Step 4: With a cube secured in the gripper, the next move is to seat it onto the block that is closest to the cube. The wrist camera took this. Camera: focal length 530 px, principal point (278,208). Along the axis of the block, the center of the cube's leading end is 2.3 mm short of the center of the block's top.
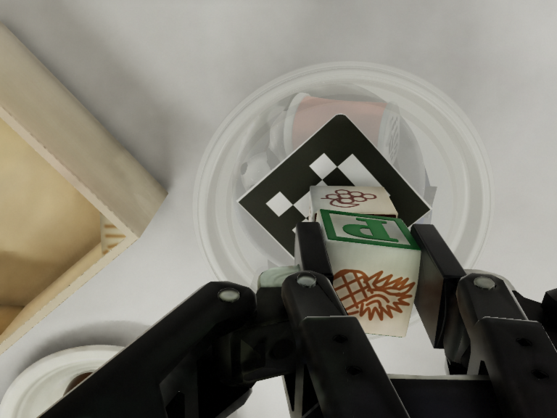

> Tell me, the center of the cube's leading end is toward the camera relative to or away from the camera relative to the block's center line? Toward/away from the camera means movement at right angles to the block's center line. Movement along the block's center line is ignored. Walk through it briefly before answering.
Leading end at (352,252), block at (353,251)
Gap along the axis ≈ 2.3 mm
Pushed straight on, it lands at (352,249)
Its miss has a component of 1.5 px toward the camera
Scale that way ≈ 2.54 px/mm
Offset = 1.5 / 2.54 = 0.6 mm
Answer: Toward

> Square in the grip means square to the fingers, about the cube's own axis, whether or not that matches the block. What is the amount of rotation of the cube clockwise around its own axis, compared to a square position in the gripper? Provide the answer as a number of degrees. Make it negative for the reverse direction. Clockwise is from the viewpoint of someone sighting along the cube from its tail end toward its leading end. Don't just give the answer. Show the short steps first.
Across its leading end, its midline runs from (311,247) to (394,257)
Square in the fingers, that would run from (310,251) to (394,253)
So it's rolled about 6° clockwise
Answer: 6

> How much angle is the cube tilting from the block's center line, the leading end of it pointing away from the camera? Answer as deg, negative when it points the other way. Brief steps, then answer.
If it were straight, the cube would be seen about 26° from end-on
It's seen about 24° from end-on
Its tail end leans 26 - 24 = 2° toward the camera, so its leading end points away from the camera
Answer: 2

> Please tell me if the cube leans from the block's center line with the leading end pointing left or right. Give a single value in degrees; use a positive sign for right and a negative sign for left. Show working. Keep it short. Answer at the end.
Leading end at (352,252)
20 mm back along its center line: (362,277)
If it were straight, that would be at (360,280)
The difference has a component of 2.7 px right
At about 3.2 px/mm, that's 2.7 / 3.2 = 0.8 mm
Its tail end leans asin(0.8 / 20) = 2° that way, so its leading end points left
Answer: -2

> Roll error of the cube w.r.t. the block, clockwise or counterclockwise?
Clockwise

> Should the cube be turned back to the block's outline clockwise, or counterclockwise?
counterclockwise

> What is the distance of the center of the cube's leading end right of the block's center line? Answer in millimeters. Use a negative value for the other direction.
-0.2

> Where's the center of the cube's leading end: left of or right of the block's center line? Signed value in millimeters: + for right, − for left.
-0.2

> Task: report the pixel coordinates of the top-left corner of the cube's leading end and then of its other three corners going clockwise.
(317,207), (402,218), (386,294), (305,285)

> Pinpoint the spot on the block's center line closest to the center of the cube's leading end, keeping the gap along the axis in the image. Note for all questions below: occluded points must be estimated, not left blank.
(353,253)
